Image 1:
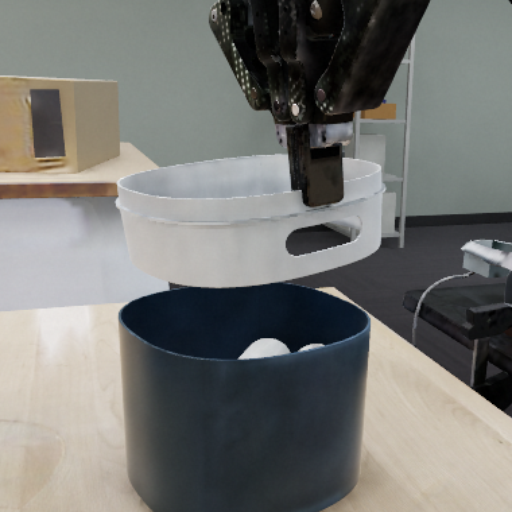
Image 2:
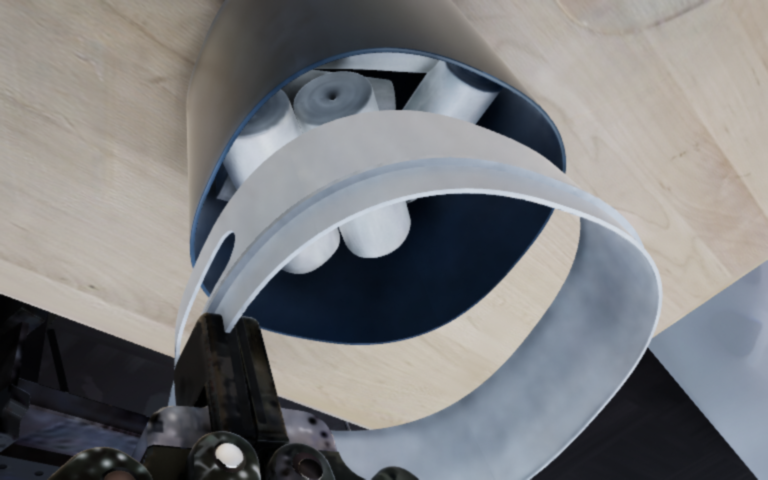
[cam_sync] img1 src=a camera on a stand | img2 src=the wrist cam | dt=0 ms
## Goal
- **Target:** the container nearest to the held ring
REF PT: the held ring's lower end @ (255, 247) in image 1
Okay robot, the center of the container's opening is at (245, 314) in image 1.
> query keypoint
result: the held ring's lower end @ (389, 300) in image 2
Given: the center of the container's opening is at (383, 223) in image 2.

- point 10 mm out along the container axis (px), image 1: (245, 297)
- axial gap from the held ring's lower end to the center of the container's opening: 41 mm
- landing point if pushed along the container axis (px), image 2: (361, 218)
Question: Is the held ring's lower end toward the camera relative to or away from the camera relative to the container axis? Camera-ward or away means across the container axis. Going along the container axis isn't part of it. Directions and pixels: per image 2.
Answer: toward
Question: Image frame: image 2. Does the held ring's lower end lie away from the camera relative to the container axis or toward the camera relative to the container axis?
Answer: toward
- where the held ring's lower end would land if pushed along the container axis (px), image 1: (254, 318)
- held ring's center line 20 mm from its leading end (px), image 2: (410, 344)
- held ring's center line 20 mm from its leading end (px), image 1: (252, 211)
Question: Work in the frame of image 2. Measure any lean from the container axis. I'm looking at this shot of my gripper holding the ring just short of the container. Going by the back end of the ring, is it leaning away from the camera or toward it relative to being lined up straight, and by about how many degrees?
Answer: Toward the camera, 4°
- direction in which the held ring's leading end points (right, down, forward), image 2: [-0.30, -0.59, 0.75]
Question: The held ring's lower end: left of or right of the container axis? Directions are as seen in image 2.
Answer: left
